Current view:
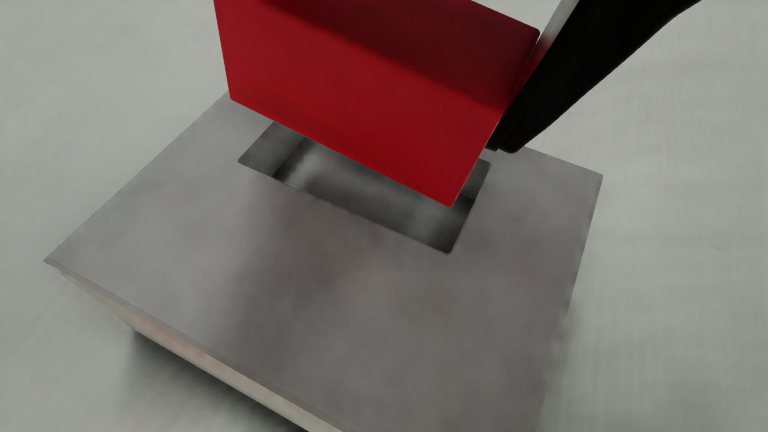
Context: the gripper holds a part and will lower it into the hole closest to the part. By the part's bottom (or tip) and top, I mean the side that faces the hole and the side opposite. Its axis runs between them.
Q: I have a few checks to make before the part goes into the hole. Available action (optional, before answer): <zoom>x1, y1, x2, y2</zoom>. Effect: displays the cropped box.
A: <zoom>140, 0, 550, 410</zoom>
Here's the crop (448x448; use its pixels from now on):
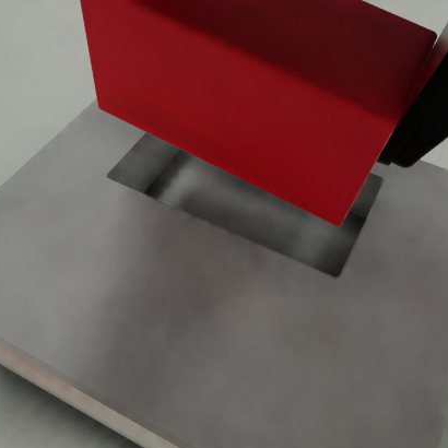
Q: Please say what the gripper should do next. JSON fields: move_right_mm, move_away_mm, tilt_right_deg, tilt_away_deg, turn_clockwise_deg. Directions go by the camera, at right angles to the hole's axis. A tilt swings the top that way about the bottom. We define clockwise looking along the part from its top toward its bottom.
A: {"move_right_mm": 0.3, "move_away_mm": -2.4, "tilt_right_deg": -8, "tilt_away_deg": 2, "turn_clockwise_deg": 1}
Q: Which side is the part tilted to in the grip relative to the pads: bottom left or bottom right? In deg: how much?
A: 0°
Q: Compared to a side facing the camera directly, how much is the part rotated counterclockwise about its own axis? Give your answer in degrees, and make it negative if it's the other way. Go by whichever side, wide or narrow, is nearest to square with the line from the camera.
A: -20
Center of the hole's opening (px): [246, 177]
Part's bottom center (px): [245, 127]
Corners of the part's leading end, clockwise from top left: [96, 109], [169, 43], [381, 143], [339, 229]
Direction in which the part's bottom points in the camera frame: [-0.17, 0.53, 0.83]
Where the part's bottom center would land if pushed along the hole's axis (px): [245, 169]
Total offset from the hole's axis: 2.4 mm
